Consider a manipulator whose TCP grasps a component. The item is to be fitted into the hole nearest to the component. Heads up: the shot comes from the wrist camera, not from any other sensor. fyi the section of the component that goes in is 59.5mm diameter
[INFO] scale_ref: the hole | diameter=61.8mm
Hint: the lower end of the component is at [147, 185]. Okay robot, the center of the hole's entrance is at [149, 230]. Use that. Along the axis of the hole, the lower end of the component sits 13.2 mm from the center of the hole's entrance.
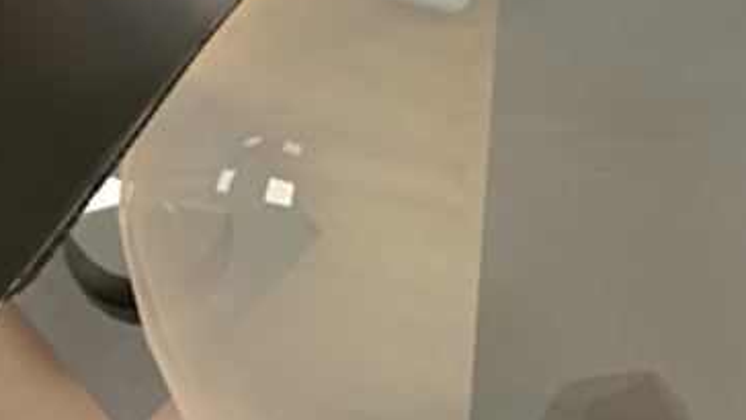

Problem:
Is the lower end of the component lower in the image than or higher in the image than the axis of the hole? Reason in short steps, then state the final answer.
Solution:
Leading end at [147, 185], hole at [149, 230]
Gap along the axis ≈ 13.2 mm
Pushed straight in, it lands at [140, 185]
Its miss has a component of 45.4 px toward the top of the picture
Scale that way ≈ 2.93 px/mm
Offset = 45.4 / 2.93 = 15.5 mm
Answer: Higher

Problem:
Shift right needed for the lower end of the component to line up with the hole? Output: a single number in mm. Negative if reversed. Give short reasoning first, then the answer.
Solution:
Leading end at [147, 185], hole at [149, 230]
Gap along the axis ≈ 13.2 mm
Pushed straight in, it lands at [140, 185]
Its miss has a component of 8.9 px left
Scale that way ≈ 2.76 px/mm
Offset = 8.9 / 2.76 = 3.2 mm
Answer: 3.2

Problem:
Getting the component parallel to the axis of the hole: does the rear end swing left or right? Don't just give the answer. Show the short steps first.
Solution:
Leading end at [147, 185]
50 mm back along its center line: [194, 191]
If it were straight, that would be at [184, 187]
The difference has a component of 10.3 px right
At about 3.69 px/mm, that's 10.3 / 3.69 = 2.8 mm
Its rear end leans asin(2.8 / 50) = 3° that way, so its leading end points left
Answer: Left

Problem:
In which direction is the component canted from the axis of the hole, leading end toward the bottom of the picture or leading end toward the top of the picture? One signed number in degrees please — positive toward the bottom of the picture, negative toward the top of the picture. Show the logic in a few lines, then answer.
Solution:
Leading end at [147, 185]
50 mm back along its center line: [194, 191]
If it were straight, that would be at [184, 187]
The difference has a component of 4.0 px toward the bottom of the picture
At about 3.94 px/mm, that's 4.0 / 3.94 = 1.0 mm
Its rear end leans asin(1.0 / 50) = 1° that way, so its leading end points toward the top of the picture
Answer: -1

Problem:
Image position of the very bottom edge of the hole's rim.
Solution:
[150, 326]

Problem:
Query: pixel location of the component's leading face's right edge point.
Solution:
[230, 185]
